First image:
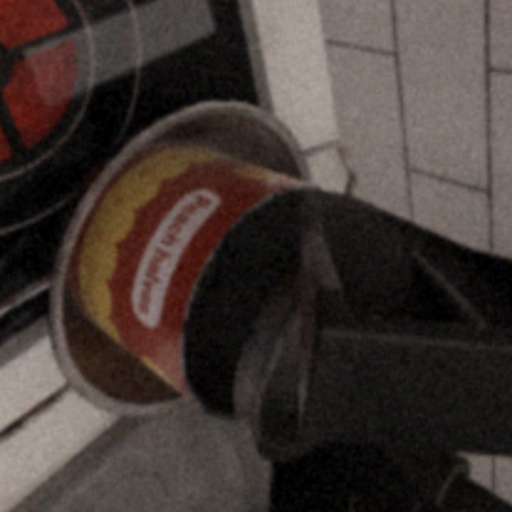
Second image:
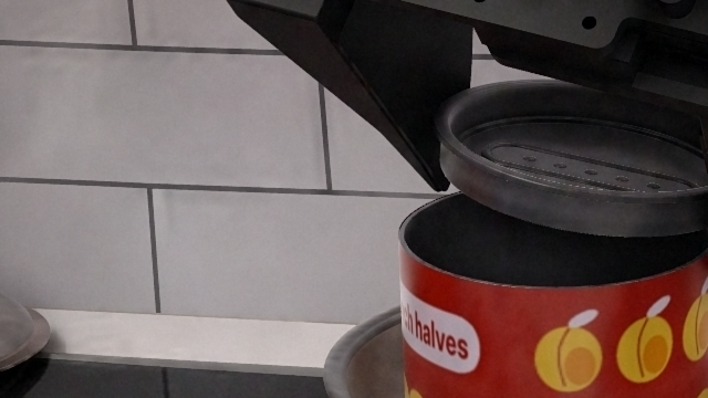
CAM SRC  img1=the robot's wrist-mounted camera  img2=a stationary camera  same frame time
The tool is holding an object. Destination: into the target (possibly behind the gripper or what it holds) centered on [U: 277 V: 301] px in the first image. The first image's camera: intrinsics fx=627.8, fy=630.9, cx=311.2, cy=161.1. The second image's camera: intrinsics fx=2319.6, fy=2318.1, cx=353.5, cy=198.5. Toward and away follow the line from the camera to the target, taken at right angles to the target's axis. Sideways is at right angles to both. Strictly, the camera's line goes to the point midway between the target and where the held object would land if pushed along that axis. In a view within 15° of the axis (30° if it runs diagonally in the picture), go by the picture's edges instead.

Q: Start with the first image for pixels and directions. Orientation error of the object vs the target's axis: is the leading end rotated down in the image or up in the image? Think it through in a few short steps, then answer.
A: Leading end at (318, 327)
10 mm back along its center line: (347, 347)
If it were straight, that would be at (347, 343)
The difference has a component of 3.8 px down in the image
At about 4.04 px/mm, that's 3.8 / 4.04 = 0.9 mm
Its tail end leans asin(0.9 / 10) = 5° that way, so its leading end points up in the image
Final answer: Up
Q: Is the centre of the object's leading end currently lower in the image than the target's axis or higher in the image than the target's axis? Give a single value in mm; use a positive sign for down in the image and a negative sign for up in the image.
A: +0.8
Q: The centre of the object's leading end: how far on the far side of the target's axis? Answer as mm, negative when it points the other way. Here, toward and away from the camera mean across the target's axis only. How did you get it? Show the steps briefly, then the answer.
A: The first image: leading end at (318, 327), target at (277, 301)
The second image: leading end at (590, 179), target at (557, 232)
Let g be the gap along the axis, d the offset away from the first image's camera, and s the offset downward in the first image
s ≈ 0.8 mm
In the first image it looks 12.7 mm out along the axis: 0.8 g + 0.6 d = 12.7
In the second image it looks 6.8 mm across the axis (right is positive): 0.91 d + 0.4 s = 6.8
Solving: g = 10.5 mm, d = 7.1 mm
Final answer: +7.1
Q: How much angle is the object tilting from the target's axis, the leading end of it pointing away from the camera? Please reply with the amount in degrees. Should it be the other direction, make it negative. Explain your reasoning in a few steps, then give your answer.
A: Leading end at (318, 327)
10 mm back along its center line: (347, 347)
If it were straight, that would be at (347, 343)
The difference has a component of 2.3 px away from the camera
At about 1.99 px/mm, that's 2.3 / 1.99 = 1.2 mm
Its tail end leans asin(1.2 / 10) = 7° that way, so its leading end points toward the camera
Final answer: -7
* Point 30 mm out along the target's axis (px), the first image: (366, 349)
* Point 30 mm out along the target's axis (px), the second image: (554, 90)
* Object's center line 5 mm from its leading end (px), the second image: (593, 156)
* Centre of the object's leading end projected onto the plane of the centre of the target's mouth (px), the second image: (590, 228)
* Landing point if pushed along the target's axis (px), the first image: (289, 312)
